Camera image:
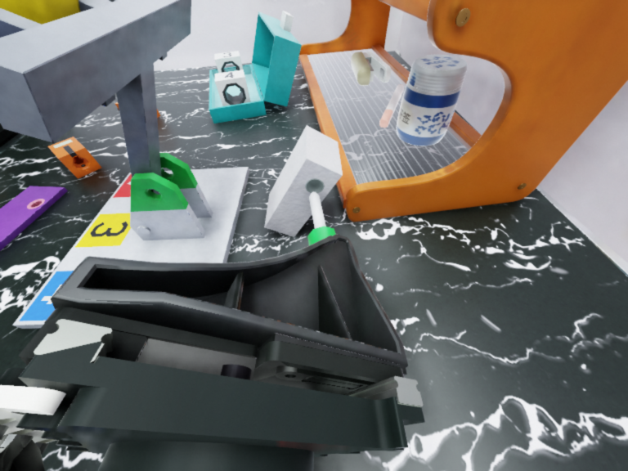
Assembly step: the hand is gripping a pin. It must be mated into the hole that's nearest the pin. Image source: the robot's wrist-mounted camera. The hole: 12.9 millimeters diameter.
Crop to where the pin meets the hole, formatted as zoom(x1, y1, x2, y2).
zoom(260, 140, 360, 240)
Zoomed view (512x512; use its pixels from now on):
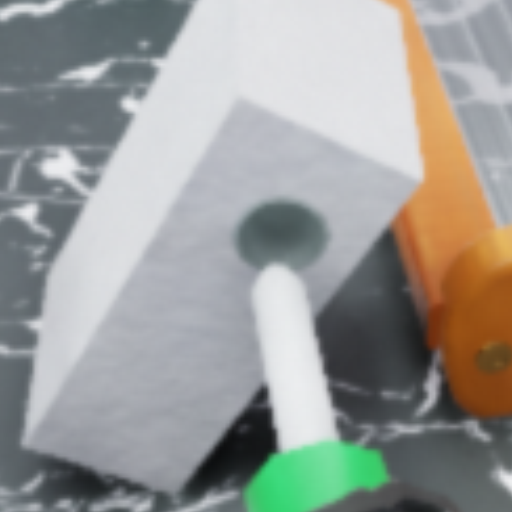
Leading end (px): (274, 275)
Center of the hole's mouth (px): (281, 236)
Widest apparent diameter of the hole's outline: 85 px
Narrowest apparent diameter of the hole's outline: 67 px
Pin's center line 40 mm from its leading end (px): (315, 472)
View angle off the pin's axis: 41°
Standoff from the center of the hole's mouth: 3.6 mm
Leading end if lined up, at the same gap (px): (281, 252)
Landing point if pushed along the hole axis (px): (274, 259)

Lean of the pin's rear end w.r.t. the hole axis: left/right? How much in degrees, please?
Right, 7°

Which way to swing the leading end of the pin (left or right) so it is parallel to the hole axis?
Right

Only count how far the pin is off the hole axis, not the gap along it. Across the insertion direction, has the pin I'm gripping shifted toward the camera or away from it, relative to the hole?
It has shifted away from the camera.

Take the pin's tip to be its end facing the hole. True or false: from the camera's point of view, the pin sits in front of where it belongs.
False

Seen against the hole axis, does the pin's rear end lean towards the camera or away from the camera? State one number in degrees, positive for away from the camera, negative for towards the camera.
0

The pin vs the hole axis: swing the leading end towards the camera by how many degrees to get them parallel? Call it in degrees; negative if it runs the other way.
0
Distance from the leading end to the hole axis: 4.6 mm
